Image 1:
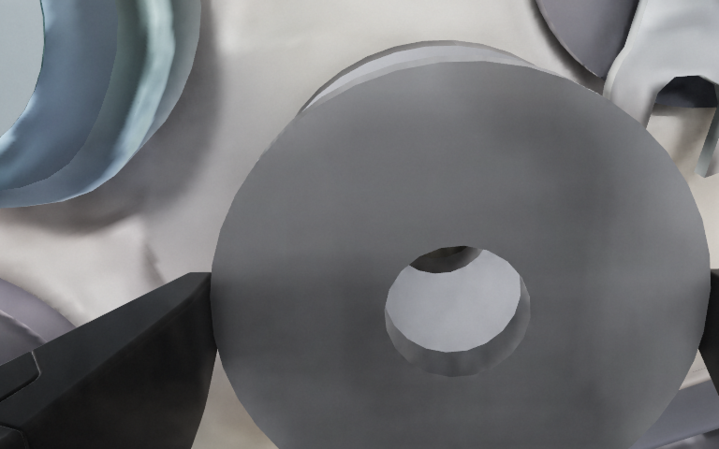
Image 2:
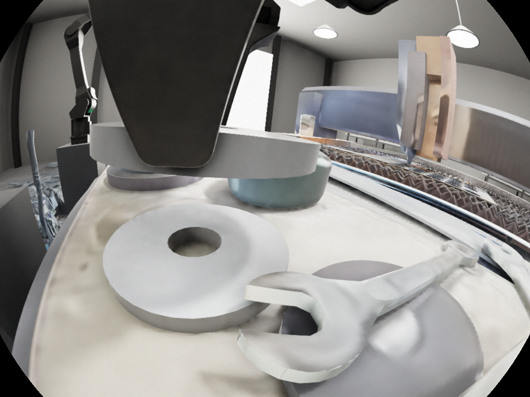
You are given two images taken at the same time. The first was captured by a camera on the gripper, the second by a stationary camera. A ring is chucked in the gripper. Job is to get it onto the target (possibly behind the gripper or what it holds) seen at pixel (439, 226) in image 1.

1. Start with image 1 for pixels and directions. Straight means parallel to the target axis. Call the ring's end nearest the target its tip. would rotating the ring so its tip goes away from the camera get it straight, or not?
no
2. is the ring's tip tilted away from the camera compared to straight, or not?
yes
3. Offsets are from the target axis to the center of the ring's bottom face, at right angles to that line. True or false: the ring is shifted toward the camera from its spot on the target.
True
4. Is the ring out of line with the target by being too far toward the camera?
Yes
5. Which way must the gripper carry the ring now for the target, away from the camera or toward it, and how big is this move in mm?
Away from the camera, 3.8 mm.
